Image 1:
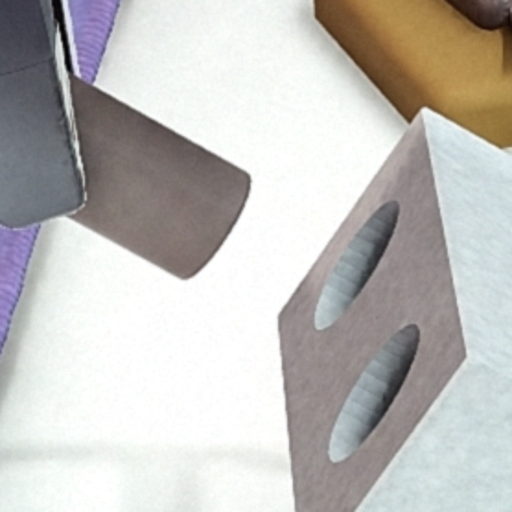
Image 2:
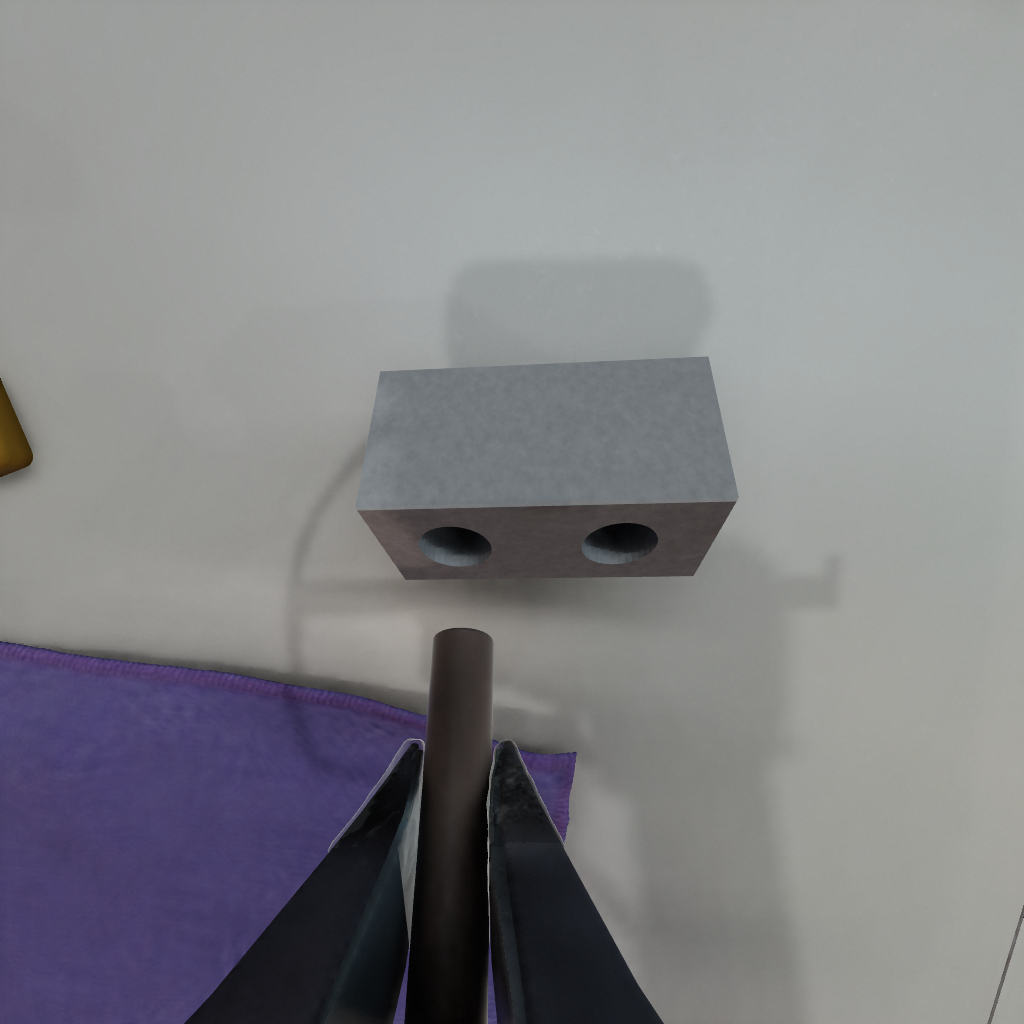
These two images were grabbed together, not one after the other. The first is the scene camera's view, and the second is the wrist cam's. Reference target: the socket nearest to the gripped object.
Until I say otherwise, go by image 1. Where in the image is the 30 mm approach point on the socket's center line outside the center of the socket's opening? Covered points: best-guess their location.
[151, 153]
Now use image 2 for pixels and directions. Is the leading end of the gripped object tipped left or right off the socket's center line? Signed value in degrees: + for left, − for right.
1
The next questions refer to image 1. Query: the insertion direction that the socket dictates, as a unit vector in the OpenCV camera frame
[0.84, 0.45, 0.29]
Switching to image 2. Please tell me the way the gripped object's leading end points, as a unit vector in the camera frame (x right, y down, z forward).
[0.00, -0.87, 0.49]
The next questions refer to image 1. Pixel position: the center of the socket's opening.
[356, 264]
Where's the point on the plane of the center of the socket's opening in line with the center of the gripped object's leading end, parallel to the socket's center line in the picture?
[341, 295]
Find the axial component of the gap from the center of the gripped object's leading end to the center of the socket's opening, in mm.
18.2
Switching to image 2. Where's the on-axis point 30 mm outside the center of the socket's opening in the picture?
[444, 697]
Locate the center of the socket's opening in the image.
[455, 548]
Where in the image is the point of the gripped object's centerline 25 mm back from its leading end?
[457, 779]
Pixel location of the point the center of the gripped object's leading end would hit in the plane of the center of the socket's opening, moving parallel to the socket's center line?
[468, 555]
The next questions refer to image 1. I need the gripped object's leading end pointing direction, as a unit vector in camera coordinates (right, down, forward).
[0.84, 0.45, 0.32]
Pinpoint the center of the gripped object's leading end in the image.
[218, 228]
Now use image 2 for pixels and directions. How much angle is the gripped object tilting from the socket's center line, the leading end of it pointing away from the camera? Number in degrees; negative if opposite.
1
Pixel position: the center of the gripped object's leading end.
[463, 638]
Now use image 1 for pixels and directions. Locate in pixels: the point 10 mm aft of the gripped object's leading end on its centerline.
[149, 191]
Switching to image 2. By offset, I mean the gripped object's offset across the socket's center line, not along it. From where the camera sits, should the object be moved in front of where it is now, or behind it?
in front
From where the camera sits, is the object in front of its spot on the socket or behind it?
behind
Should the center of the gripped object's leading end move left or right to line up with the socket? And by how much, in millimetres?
2.9 mm left
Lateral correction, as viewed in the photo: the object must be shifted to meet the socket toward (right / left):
Left
